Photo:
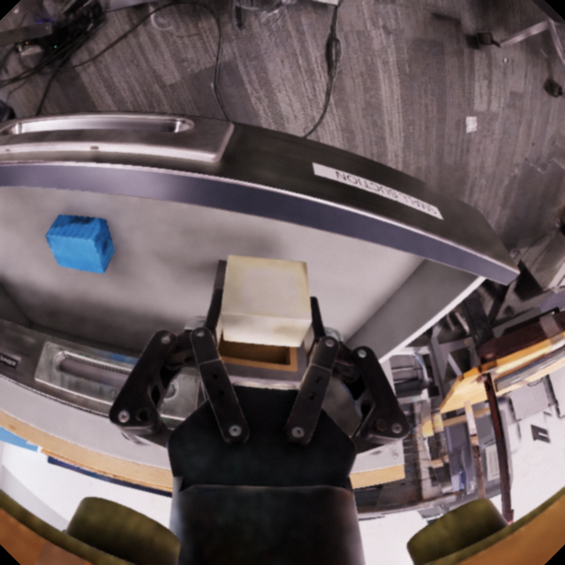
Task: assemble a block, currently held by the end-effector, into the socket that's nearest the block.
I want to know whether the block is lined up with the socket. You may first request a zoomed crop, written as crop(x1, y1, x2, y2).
crop(180, 270, 320, 410)
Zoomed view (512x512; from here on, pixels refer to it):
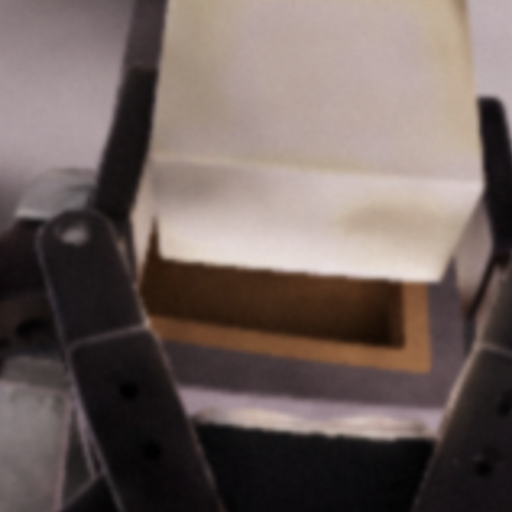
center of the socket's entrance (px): (277, 231)
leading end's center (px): (303, 169)
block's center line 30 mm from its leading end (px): (318, 87)
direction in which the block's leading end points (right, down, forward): [-0.15, 0.58, 0.80]
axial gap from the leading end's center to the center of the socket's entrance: 23.1 mm
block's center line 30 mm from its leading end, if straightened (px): (338, 83)
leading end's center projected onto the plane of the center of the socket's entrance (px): (281, 222)

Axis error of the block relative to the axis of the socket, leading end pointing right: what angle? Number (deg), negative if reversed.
6

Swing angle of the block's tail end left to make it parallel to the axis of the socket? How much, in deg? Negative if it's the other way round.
-6

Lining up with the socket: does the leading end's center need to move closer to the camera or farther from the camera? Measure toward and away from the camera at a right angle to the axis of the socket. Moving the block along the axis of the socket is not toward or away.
closer

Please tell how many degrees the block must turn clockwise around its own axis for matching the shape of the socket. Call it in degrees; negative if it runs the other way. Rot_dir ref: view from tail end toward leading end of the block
1

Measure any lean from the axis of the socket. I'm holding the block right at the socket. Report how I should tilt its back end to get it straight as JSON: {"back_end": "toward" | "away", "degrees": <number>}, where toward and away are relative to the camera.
{"back_end": "away", "degrees": 5}

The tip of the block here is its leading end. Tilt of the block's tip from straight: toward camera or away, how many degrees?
Away, 5°
